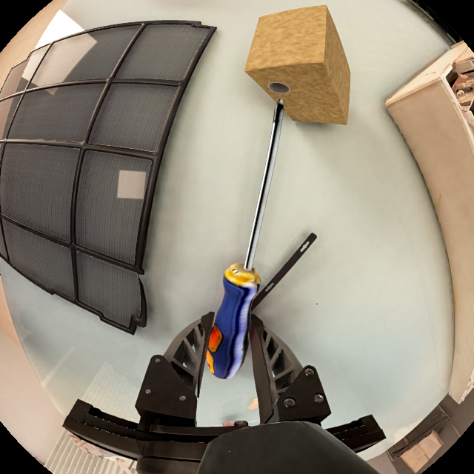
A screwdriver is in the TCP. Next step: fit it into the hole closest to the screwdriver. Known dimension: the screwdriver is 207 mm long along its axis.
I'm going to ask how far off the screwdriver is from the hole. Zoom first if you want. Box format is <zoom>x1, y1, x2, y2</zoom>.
<zoom>230, 40, 330, 140</zoom>
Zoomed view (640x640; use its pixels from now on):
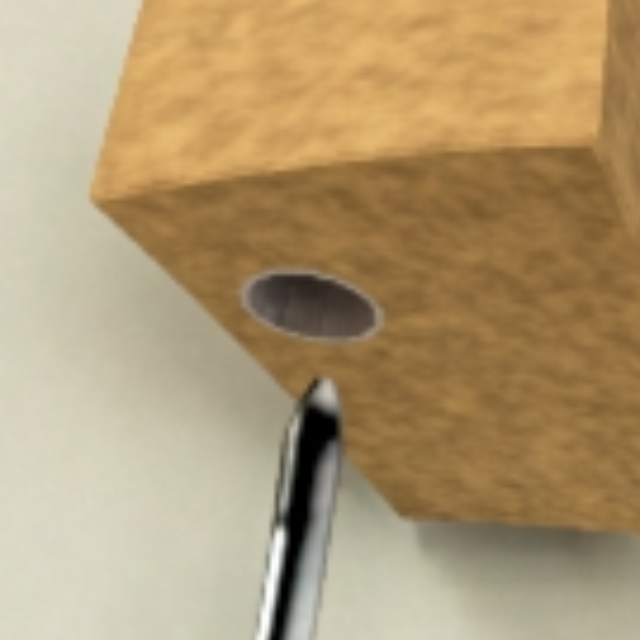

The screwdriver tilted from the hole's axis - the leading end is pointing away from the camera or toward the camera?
toward

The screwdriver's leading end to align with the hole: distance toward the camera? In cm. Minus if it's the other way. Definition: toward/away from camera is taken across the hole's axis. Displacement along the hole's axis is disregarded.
-0.03
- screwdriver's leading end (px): (324,379)
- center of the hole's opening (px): (311,307)
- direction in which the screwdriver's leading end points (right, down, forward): [0.17, -0.93, -0.33]
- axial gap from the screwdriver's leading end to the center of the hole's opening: 0.72 cm
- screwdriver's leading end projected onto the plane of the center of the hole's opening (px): (337,310)
